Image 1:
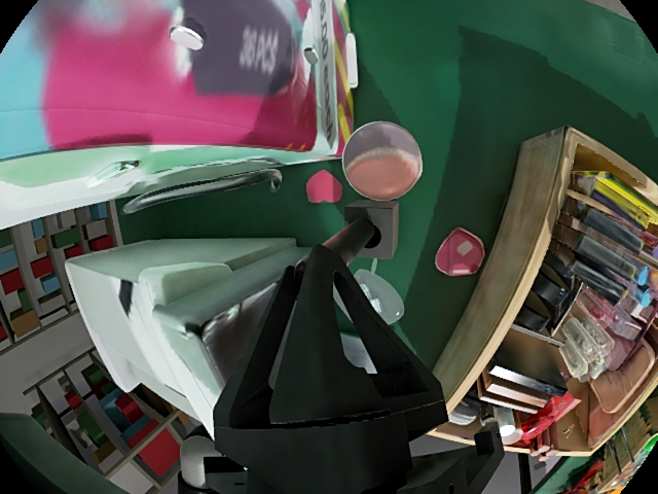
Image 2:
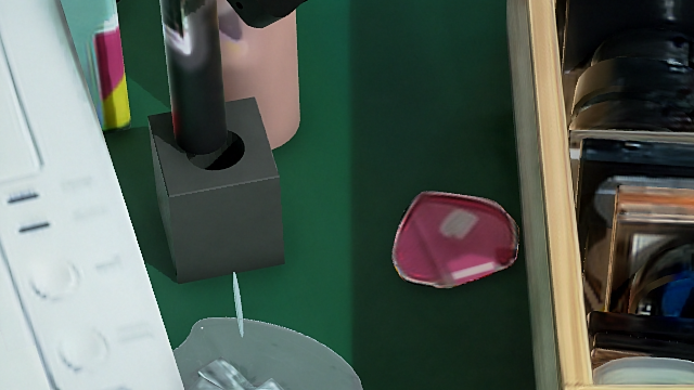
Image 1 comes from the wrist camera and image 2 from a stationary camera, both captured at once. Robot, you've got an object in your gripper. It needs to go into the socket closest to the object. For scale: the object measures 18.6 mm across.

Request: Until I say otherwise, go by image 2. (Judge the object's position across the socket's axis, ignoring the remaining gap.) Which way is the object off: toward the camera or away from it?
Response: Away from the camera, 5.6 mm.

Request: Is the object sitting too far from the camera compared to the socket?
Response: Yes

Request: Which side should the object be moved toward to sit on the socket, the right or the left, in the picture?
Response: right

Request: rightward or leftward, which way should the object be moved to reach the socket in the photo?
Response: rightward
